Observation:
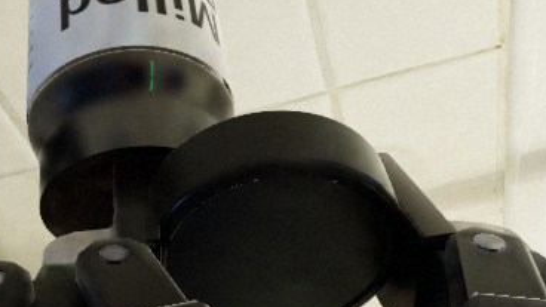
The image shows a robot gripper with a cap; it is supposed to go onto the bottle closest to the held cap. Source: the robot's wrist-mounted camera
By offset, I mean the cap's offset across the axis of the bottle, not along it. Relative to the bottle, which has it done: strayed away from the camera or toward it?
toward
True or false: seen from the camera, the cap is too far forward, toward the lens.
True
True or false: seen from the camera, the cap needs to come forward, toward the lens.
False
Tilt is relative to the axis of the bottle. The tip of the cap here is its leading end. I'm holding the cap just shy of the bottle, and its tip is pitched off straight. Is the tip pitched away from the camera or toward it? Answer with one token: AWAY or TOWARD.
AWAY
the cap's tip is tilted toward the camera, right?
no
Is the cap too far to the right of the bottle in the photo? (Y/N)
Y
